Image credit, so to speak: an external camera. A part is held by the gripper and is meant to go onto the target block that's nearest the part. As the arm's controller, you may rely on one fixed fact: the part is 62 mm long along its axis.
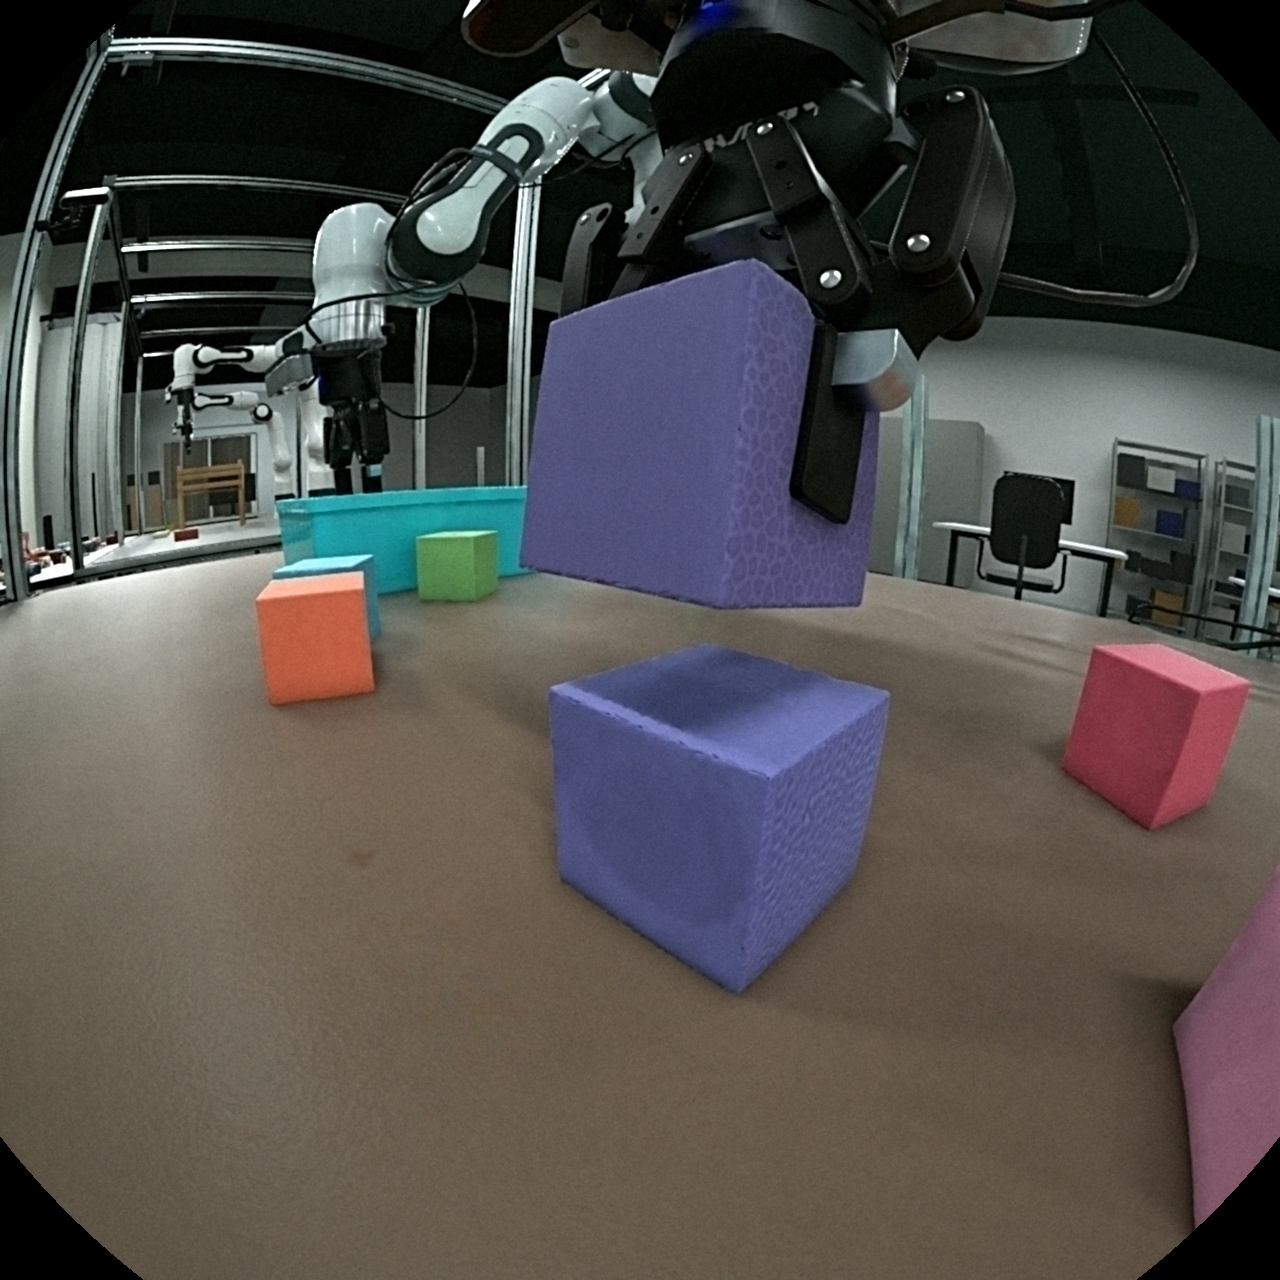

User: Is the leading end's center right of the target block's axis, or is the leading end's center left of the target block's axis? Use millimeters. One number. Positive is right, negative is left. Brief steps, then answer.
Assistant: Leading end at [694, 586], target block at [728, 689]
Gap along the axis ≈ 23.9 mm
Pushed straight on, it lands at [689, 682]
Its miss has a component of 39.2 px left
Scale that way ≈ 4.13 px/mm
Offset = 39.2 / 4.13 = 9.5 mm
=> -9.5
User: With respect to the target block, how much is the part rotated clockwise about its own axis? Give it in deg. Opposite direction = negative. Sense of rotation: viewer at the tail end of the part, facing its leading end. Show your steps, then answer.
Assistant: Across its leading end, its midline runs from [608, 570] to [808, 609]
Matched to the target block, that would run from [607, 570] to [809, 609]
So it's rolled about 1° clockwise
=> 1
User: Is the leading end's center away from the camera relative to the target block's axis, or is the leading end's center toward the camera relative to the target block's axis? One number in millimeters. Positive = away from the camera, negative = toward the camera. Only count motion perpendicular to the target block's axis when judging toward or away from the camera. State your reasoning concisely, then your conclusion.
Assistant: Leading end at [694, 586], target block at [728, 689]
Gap along the axis ≈ 23.9 mm
Pushed straight on, it lands at [689, 682]
Its miss has a component of 3.7 px away from the camera
Scale that way ≈ 1.43 px/mm
Offset = 3.7 / 1.43 = 2.6 mm
=> 2.6
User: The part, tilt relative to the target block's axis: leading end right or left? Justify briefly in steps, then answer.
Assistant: Leading end at [694, 586]
50 mm back along its center line: [717, 377]
If it were straight, that would be at [700, 371]
The difference has a component of 15.9 px right
At about 4.35 px/mm, that's 15.9 / 4.35 = 3.7 mm
Its tail end leans asin(3.7 / 50) = 4° that way, so its leading end points left
=> Left
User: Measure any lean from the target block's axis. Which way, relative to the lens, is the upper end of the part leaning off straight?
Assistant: Away from the lens
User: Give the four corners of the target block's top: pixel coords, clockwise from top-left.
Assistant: [545, 684], [706, 639], [893, 689], [767, 781]
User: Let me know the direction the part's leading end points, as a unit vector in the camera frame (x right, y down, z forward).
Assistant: [-0.11, 0.98, 0.19]
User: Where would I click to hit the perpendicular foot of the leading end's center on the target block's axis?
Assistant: [735, 590]
